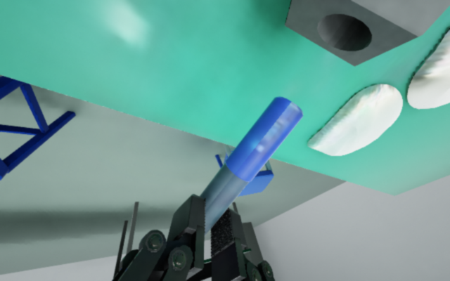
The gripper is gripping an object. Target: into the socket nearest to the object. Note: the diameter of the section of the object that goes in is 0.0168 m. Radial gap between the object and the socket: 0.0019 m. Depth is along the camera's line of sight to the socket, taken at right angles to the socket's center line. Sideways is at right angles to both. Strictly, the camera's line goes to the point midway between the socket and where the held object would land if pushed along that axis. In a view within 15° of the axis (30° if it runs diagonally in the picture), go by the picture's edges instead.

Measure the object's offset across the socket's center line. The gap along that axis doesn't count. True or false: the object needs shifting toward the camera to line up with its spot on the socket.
True
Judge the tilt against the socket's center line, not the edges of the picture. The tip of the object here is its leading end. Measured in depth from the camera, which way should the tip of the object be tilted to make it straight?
Toward the camera
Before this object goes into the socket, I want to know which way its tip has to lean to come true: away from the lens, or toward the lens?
Toward the lens
